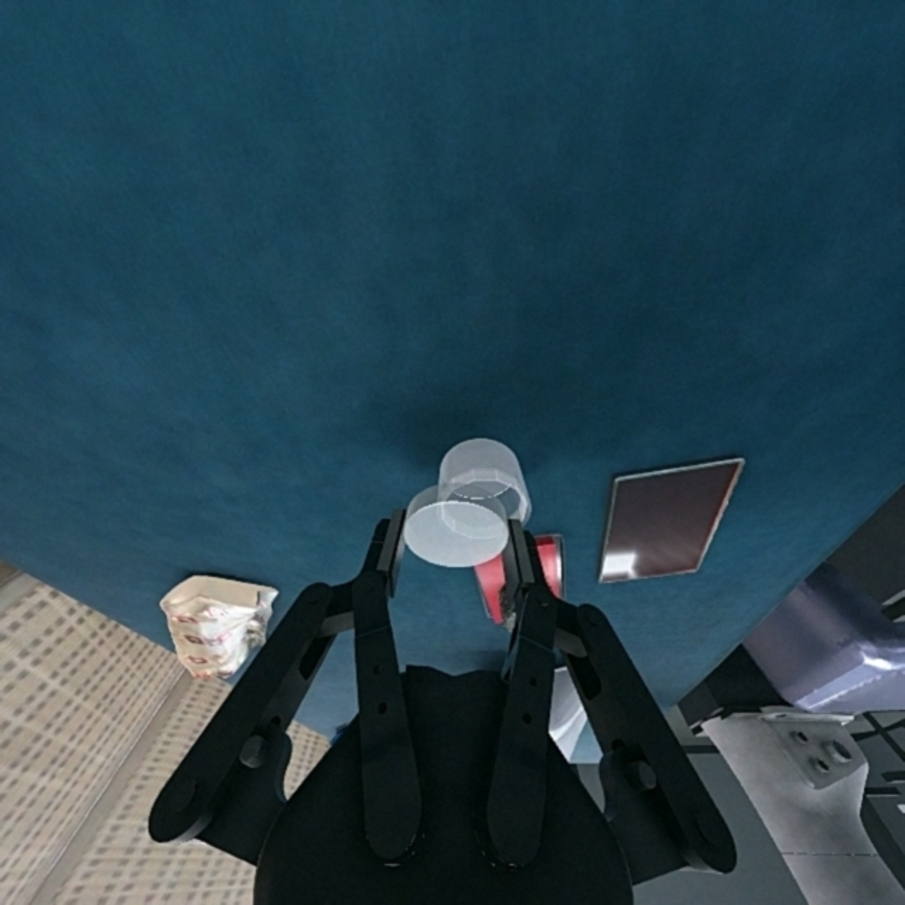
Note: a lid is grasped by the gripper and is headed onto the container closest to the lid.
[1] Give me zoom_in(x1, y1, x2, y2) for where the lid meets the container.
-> zoom_in(330, 370, 560, 600)
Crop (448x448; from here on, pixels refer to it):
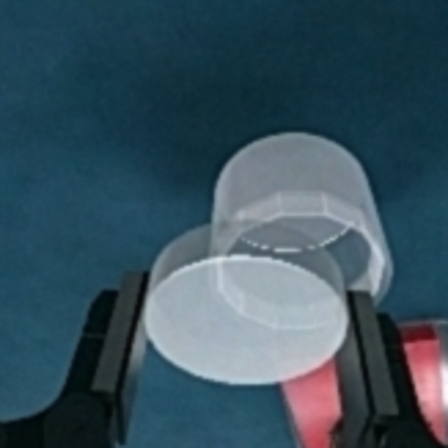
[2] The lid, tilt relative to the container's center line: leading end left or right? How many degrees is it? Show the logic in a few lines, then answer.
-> Leading end at [246, 291]
10 mm back along its center line: [245, 320]
If it were straight, that would be at [246, 320]
The difference has a component of 1.0 px left
At about 3.75 px/mm, that's 1.0 / 3.75 = 0.3 mm
Its tail end leans asin(0.3 / 10) = 2° that way, so its leading end points right
Final answer: Right, 2°
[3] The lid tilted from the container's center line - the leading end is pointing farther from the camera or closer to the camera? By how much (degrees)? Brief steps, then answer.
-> If it were straight, the lid would be seen about 49° from end-on
It's seen about 50° from end-on
Its tail end leans 50 - 49 = 1° farther from the camera, so its leading end points closer to the camera
Final answer: Closer, 1°
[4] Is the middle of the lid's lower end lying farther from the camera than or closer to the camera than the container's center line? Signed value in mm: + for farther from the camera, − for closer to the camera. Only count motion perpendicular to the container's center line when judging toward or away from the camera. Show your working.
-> Leading end at [246, 291], container at [299, 275]
Gap along the axis ≈ 3.1 mm
Pushed straight on, it lands at [246, 282]
Its miss has a component of 5.1 px farther from the camera
Scale that way ≈ 2.45 px/mm
Offset = 5.1 / 2.45 = 2.1 mm
Final answer: 2.1
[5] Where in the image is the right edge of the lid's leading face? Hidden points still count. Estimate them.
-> [343, 289]
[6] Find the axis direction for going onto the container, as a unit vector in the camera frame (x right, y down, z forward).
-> [0.01, -0.57, 0.82]
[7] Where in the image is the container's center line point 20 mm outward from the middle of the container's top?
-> [305, 335]
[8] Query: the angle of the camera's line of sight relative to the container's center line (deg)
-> 47°
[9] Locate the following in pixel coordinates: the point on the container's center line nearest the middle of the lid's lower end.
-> [300, 284]
